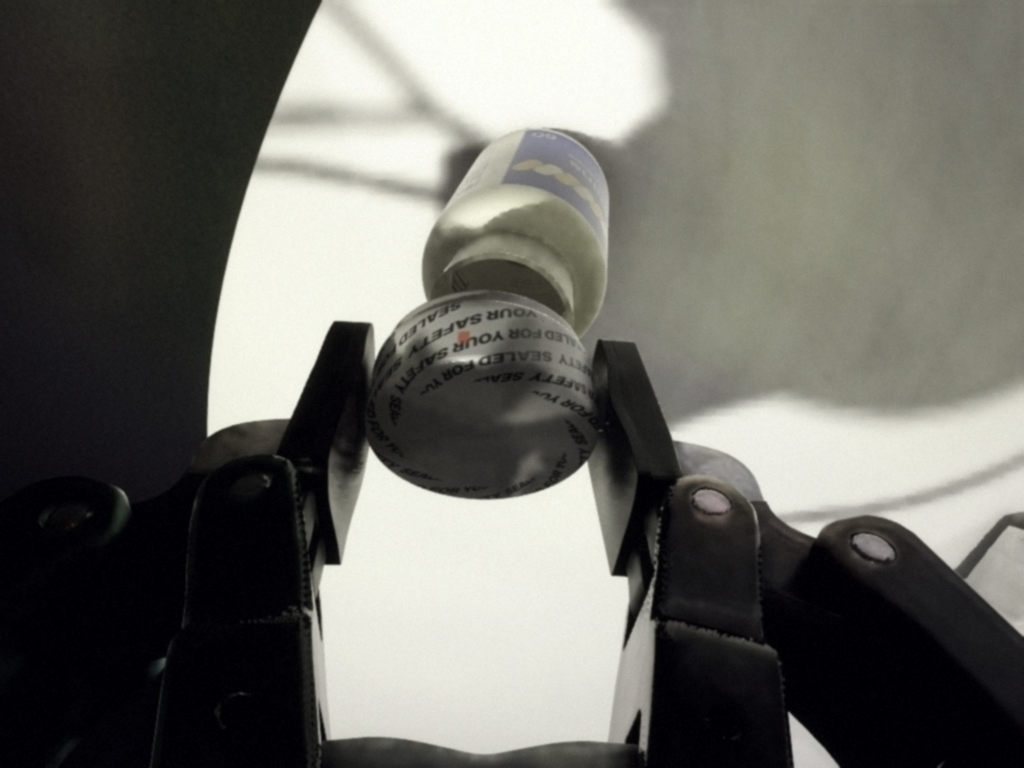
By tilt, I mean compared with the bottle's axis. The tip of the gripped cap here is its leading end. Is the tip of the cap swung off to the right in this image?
No.
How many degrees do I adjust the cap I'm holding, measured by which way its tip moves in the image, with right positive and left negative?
11°
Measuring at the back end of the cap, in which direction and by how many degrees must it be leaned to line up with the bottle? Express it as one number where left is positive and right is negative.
+11°
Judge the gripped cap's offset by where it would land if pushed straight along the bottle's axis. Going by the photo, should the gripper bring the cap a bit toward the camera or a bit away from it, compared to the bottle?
A bit away from the camera, 4.1 mm.
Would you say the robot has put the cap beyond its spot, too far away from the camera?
No
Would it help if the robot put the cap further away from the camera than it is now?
Yes
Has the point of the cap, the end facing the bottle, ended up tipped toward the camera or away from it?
Toward the camera
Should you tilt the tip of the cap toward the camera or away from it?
away
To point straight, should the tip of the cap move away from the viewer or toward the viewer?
away
